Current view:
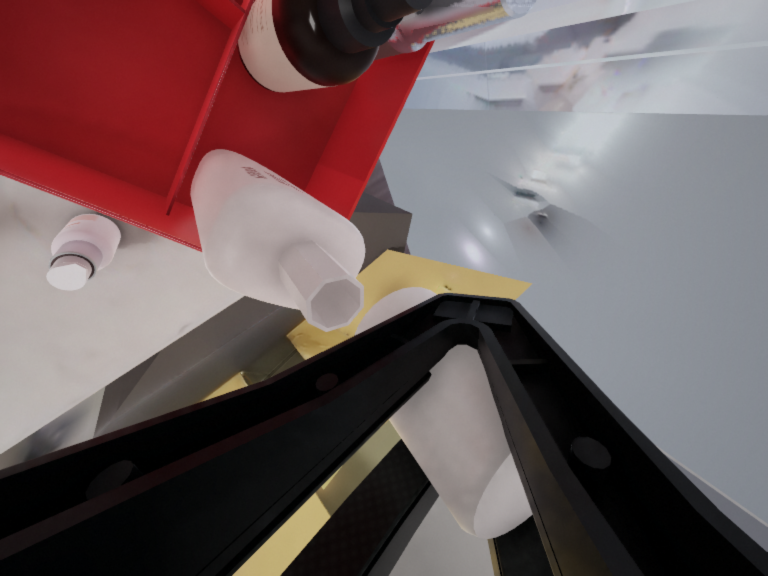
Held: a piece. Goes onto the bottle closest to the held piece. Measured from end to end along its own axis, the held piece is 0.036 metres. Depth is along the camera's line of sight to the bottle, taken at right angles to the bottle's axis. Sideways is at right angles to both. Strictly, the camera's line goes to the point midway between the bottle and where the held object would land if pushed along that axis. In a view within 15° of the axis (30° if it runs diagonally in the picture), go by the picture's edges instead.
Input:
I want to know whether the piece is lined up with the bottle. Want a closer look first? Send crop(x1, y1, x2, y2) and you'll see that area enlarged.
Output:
crop(210, 160, 520, 470)
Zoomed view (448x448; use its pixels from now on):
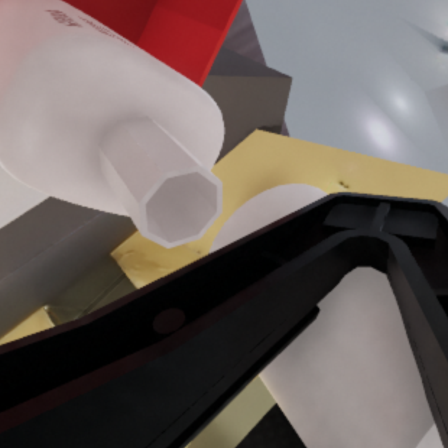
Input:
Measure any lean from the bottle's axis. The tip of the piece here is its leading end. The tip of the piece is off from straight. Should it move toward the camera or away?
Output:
toward
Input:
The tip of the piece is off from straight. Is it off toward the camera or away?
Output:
away
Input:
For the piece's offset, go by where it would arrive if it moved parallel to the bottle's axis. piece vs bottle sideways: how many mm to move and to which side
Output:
6.9 mm, left
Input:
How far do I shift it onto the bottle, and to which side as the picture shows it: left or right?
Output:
6.9 mm to the left
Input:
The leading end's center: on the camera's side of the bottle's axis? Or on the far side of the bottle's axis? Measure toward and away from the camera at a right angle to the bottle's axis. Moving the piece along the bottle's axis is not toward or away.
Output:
camera's side
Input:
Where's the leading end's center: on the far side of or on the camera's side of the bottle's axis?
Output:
camera's side
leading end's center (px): (279, 258)
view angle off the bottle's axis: 39 degrees
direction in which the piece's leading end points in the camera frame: [-0.46, -0.37, 0.81]
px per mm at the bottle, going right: 4.6
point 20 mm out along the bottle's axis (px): (227, 260)
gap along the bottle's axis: 30.8 mm
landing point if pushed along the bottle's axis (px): (198, 176)
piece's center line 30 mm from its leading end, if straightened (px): (432, 411)
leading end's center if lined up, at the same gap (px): (258, 297)
